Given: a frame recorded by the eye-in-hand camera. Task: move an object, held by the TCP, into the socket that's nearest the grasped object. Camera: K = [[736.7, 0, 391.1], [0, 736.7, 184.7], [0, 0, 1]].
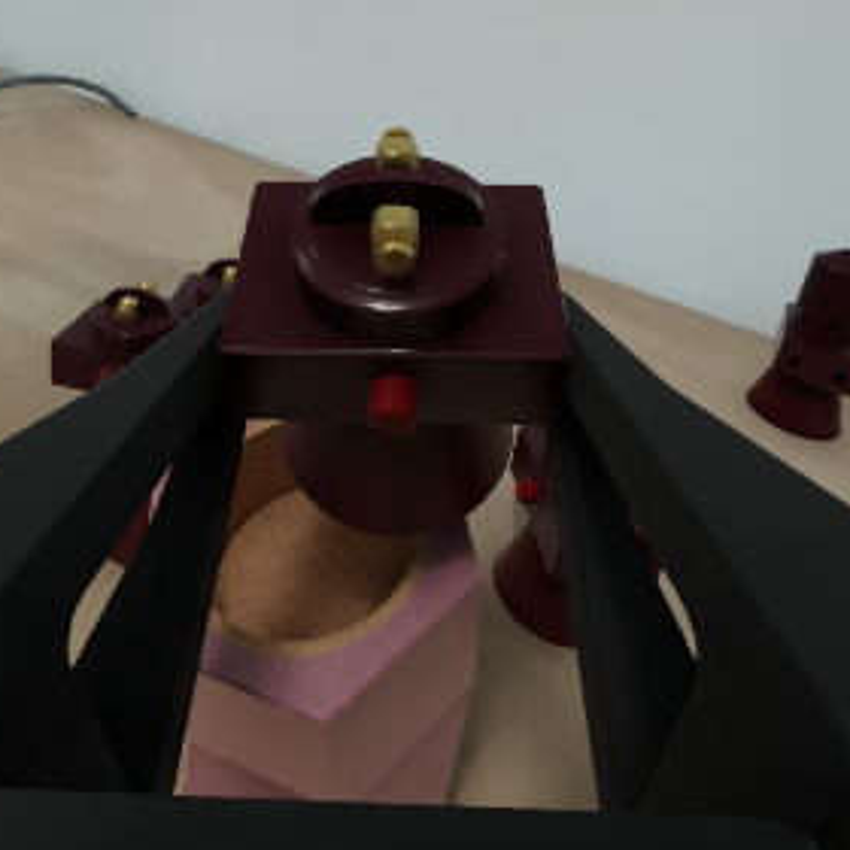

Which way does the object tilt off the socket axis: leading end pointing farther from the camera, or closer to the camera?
Farther
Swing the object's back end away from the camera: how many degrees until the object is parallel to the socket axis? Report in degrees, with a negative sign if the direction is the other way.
8
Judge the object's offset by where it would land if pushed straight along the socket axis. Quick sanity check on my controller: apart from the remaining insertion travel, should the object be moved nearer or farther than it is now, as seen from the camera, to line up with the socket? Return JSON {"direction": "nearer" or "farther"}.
{"direction": "nearer"}
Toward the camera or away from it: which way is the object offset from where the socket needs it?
Away
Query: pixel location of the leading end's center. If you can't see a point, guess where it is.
(397, 418)
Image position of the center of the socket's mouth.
(306, 515)
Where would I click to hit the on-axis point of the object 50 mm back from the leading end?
(396, 244)
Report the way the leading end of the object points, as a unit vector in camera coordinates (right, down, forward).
[0.01, 0.72, 0.69]
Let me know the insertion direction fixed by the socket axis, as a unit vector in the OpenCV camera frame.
[0.03, 0.81, 0.59]
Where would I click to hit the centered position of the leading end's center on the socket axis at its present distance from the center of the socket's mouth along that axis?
(297, 467)
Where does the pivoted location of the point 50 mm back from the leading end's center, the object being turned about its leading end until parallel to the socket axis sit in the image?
(387, 213)
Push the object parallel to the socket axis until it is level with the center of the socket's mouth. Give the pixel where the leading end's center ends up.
(399, 466)
